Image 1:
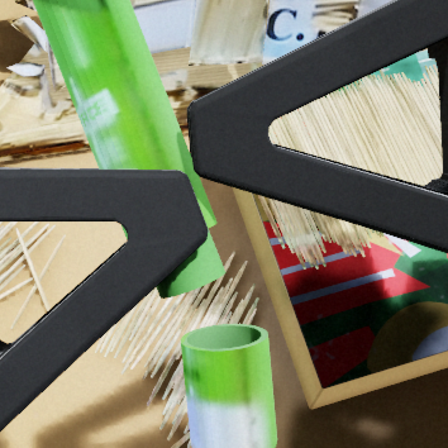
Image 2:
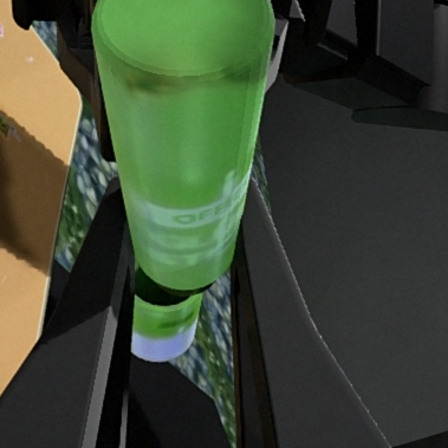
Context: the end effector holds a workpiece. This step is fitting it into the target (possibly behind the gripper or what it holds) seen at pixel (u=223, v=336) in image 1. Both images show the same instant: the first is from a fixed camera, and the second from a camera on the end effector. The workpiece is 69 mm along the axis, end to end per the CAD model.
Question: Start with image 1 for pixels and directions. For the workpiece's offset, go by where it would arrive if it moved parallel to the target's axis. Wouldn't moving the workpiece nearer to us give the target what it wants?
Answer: No
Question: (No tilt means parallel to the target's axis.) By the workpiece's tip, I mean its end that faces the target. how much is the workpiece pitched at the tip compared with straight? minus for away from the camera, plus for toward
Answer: +5°
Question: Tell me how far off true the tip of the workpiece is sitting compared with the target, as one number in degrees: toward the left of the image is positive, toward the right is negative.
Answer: -16°
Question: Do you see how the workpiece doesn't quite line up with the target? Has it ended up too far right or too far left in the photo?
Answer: It's ended up too far left.
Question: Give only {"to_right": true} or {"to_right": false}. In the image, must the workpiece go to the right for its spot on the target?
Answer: {"to_right": true}
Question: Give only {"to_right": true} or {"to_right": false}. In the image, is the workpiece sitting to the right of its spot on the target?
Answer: {"to_right": false}
